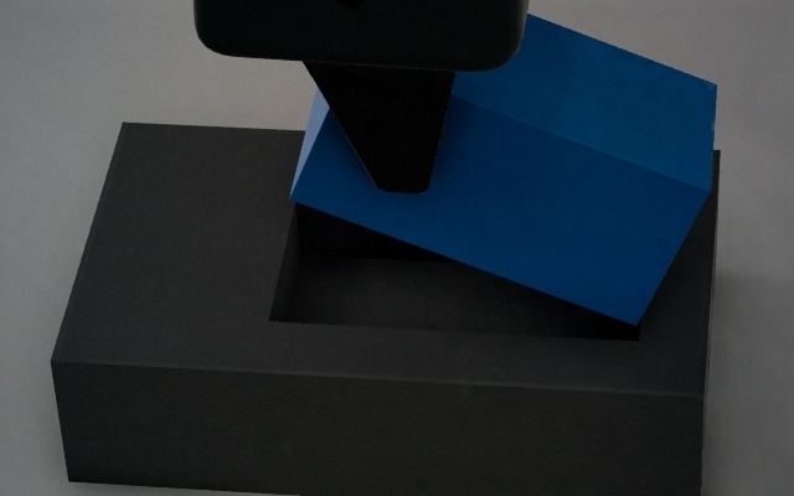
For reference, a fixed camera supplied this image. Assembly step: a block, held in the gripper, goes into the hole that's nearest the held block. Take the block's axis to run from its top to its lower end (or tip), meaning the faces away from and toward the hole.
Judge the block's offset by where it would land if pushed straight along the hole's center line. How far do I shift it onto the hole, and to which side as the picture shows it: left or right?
2.8 mm to the left

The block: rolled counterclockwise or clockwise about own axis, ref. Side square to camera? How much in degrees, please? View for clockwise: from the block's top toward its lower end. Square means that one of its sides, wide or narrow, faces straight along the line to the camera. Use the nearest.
Counterclockwise, 10°

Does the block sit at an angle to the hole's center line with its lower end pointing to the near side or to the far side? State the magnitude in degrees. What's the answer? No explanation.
Near side, 1°

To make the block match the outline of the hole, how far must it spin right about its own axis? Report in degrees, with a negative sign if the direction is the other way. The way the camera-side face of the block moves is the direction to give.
0

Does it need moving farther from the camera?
Yes.

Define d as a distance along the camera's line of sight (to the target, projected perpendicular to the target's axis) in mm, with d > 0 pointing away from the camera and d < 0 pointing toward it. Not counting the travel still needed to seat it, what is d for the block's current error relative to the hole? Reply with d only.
-2.7

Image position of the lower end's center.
(473, 209)

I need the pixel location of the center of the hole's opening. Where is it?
(462, 269)

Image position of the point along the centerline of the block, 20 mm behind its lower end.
(506, 141)

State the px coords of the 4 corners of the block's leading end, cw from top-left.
(314, 94), (646, 217), (636, 327), (288, 199)

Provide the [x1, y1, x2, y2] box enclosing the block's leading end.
[288, 94, 646, 327]

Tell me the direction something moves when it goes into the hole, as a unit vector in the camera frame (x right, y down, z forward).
[0.04, 0.76, 0.65]

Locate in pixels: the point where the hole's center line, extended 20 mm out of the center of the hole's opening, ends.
(460, 200)

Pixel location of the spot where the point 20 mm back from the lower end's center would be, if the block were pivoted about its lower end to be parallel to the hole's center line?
(471, 137)

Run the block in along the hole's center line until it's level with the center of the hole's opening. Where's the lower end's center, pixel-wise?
(474, 276)
